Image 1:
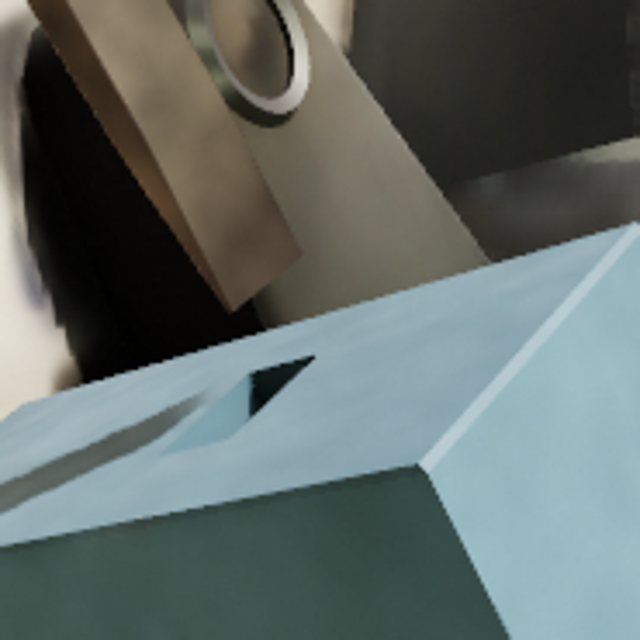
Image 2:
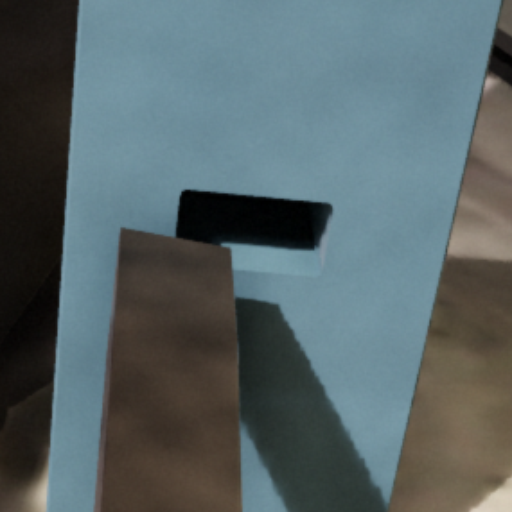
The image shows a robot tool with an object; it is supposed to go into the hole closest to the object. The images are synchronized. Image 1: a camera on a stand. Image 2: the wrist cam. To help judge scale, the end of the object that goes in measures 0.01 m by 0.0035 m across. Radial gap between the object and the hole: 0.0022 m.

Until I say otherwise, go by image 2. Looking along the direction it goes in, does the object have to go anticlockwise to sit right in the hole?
Yes
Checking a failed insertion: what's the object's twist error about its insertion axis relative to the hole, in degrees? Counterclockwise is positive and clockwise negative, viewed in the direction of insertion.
-6°
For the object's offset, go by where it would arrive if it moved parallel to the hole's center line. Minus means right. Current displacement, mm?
7.0 mm
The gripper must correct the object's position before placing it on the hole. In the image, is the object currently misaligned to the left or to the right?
To the left
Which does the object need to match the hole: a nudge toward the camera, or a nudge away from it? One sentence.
It needs a nudge away from the camera.
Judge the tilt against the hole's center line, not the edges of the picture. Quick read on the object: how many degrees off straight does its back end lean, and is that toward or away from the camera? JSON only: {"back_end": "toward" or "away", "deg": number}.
{"back_end": "away", "deg": 5}
